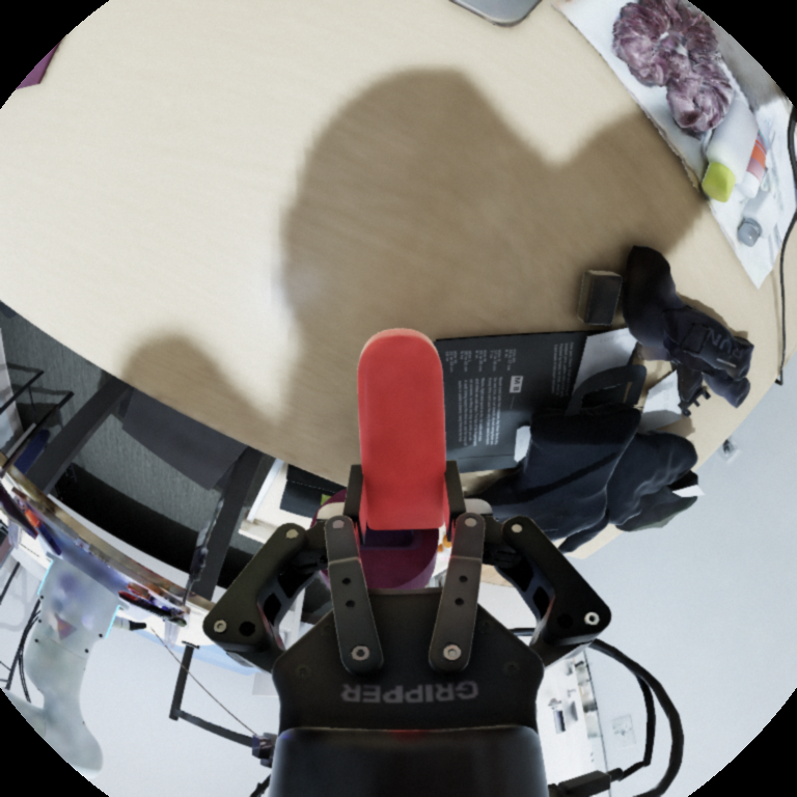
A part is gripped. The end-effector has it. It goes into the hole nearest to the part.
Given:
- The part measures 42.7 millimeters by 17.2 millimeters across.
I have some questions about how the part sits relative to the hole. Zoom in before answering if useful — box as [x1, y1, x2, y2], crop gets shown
[310, 300, 600, 590]
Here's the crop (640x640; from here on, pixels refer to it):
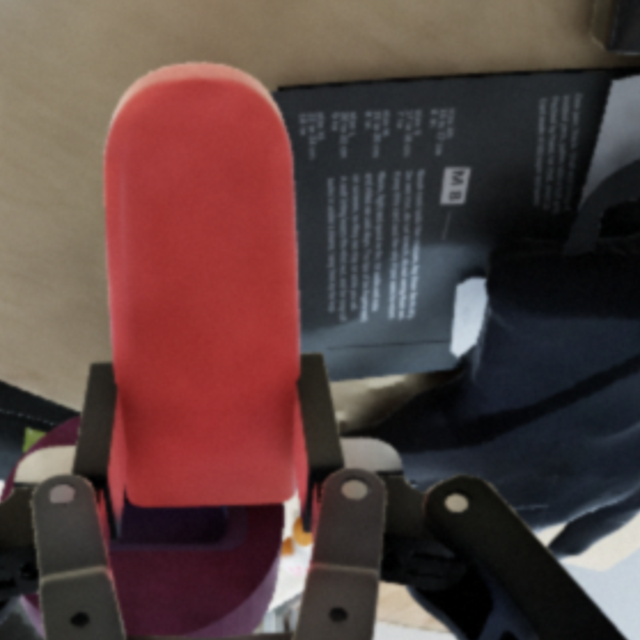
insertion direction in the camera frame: [0.03, 0.82, 0.57]
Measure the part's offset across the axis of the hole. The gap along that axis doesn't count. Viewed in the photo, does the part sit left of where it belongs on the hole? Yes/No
No
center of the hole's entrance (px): [138, 509]
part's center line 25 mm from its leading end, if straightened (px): [209, 420]
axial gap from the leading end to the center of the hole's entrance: 13 mm
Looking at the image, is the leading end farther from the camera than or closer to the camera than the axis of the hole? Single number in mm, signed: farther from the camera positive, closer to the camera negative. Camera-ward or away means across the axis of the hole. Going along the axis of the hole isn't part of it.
-2
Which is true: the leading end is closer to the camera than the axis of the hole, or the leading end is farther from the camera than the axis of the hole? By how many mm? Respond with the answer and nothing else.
2 mm closer
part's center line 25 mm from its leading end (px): [208, 411]
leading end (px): [211, 481]
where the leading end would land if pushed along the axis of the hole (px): [211, 508]
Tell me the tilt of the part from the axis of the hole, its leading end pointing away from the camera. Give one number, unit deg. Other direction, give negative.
-6.8
